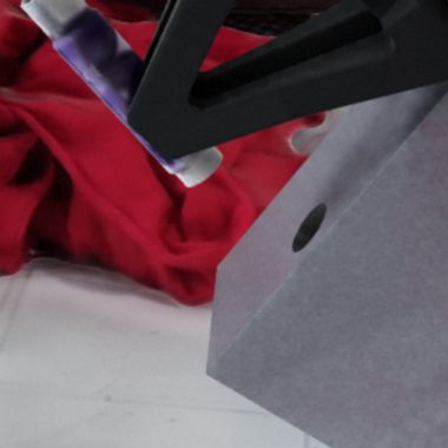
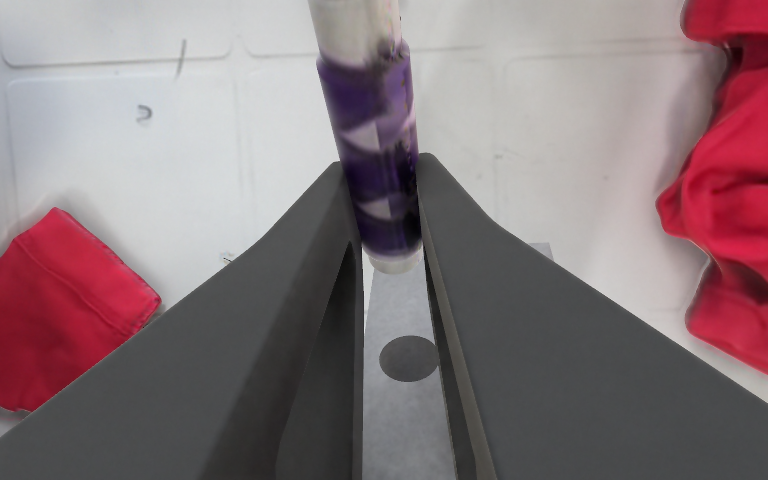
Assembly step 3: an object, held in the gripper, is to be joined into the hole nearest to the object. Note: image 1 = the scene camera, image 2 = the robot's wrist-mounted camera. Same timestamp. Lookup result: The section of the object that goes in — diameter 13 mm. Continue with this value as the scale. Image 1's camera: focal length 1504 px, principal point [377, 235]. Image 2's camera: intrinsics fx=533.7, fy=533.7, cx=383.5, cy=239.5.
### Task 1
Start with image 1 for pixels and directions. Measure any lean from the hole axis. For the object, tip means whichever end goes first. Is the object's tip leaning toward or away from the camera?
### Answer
It's leaning away from the camera.
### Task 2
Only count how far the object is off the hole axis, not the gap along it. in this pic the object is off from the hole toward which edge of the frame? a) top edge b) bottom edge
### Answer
b
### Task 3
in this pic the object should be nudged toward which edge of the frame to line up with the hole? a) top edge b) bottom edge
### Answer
a
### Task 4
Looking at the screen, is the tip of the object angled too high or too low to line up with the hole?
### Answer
Too low
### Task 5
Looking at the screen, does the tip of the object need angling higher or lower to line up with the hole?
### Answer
Higher
